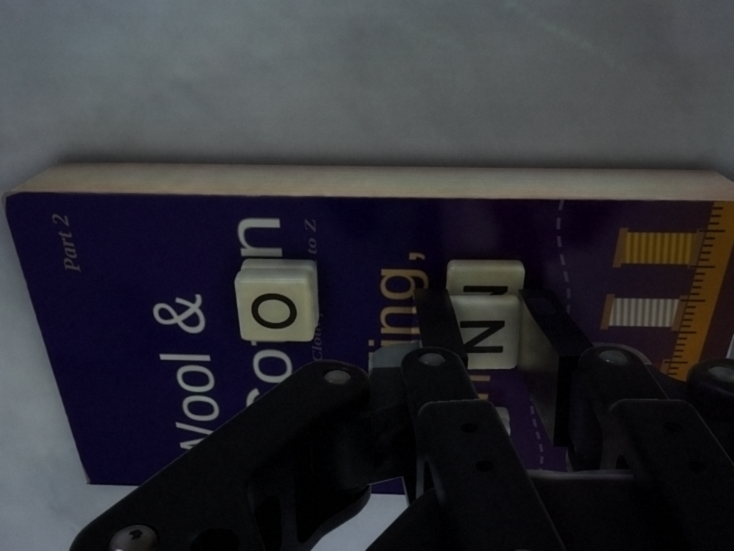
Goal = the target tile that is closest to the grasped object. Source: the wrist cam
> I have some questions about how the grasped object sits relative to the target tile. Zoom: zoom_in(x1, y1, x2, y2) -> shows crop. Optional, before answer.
zoom_in(370, 240, 550, 420)
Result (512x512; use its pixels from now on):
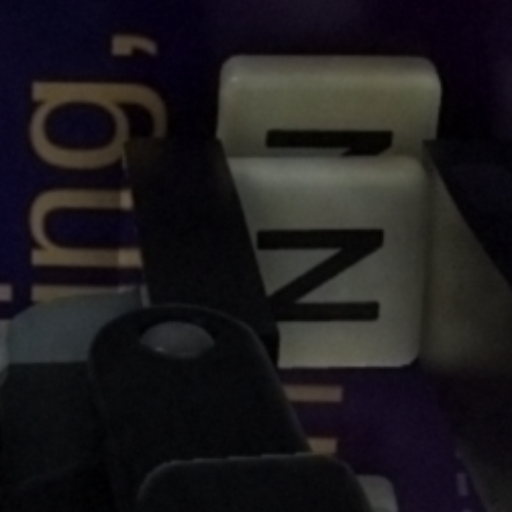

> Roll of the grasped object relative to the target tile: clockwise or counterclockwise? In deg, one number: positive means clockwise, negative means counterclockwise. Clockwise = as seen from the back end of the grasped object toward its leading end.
0

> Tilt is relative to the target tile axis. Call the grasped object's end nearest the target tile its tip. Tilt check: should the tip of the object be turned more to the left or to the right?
right

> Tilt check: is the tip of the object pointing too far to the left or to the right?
left

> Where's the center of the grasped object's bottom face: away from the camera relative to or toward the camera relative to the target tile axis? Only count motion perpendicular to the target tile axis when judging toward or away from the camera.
Away

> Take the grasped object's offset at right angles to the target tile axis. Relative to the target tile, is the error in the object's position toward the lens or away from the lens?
Away from the lens

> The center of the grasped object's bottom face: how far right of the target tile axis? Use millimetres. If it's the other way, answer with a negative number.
-2.7

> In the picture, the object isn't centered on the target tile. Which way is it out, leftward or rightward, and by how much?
Leftward, 2.7 mm

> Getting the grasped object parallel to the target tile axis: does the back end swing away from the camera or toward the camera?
Away

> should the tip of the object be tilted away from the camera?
no

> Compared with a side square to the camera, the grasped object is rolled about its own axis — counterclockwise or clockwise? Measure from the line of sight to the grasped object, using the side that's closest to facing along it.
Clockwise

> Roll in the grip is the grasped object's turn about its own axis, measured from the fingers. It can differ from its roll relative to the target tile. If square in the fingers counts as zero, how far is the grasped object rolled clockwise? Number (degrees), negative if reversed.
-1
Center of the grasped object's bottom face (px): (310, 253)
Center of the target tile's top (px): (326, 171)
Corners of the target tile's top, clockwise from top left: (223, 76), (446, 78), (424, 262), (213, 259)
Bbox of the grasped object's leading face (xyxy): [202, 153, 423, 350]
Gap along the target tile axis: 2.2 mm
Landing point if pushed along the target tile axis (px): (308, 240)
